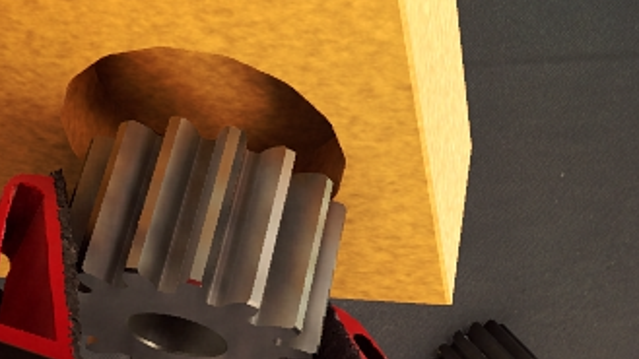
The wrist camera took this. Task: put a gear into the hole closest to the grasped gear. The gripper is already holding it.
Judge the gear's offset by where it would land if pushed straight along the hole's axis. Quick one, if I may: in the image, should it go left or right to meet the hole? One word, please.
left
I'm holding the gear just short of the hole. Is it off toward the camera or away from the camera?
It's off away from the camera.
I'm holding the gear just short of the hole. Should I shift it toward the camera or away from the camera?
I should shift it toward the camera.
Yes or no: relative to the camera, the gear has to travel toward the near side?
Yes
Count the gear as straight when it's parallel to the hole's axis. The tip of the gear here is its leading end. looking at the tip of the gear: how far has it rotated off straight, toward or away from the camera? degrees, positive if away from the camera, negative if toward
-6°
